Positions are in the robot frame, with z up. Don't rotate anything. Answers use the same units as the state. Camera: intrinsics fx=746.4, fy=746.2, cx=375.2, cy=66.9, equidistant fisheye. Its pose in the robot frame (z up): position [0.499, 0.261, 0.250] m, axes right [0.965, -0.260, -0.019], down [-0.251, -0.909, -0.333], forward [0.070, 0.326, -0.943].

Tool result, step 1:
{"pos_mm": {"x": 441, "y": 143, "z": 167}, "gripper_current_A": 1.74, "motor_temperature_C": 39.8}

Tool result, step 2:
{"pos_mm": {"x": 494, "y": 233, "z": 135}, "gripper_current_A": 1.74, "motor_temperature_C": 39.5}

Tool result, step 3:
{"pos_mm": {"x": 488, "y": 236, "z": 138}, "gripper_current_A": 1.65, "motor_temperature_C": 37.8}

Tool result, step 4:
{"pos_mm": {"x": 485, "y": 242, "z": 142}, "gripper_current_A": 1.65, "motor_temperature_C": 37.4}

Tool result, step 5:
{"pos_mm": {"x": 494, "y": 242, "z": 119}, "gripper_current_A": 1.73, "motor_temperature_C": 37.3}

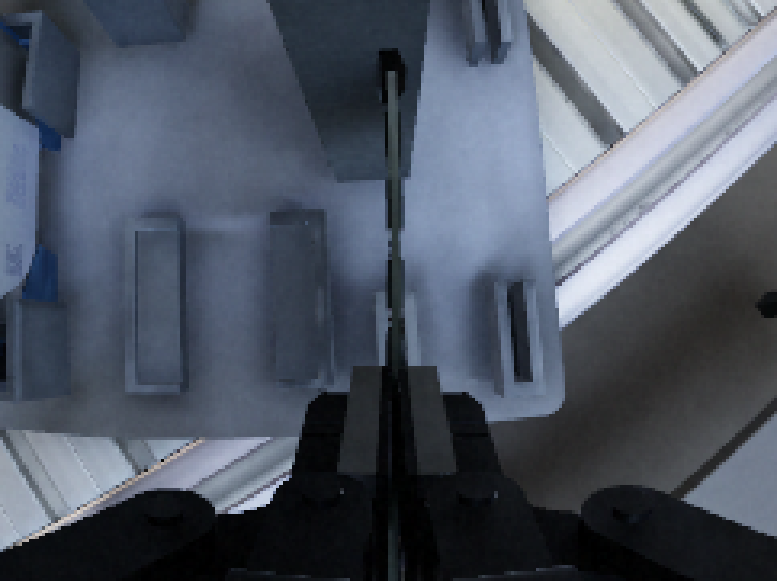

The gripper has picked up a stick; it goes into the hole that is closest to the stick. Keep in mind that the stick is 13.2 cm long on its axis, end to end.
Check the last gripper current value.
1.73 A

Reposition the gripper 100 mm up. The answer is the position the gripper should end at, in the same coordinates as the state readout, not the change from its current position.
{"x": 494, "y": 242, "z": 219}

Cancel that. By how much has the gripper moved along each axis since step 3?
{"x": 6, "y": 6, "z": -19}
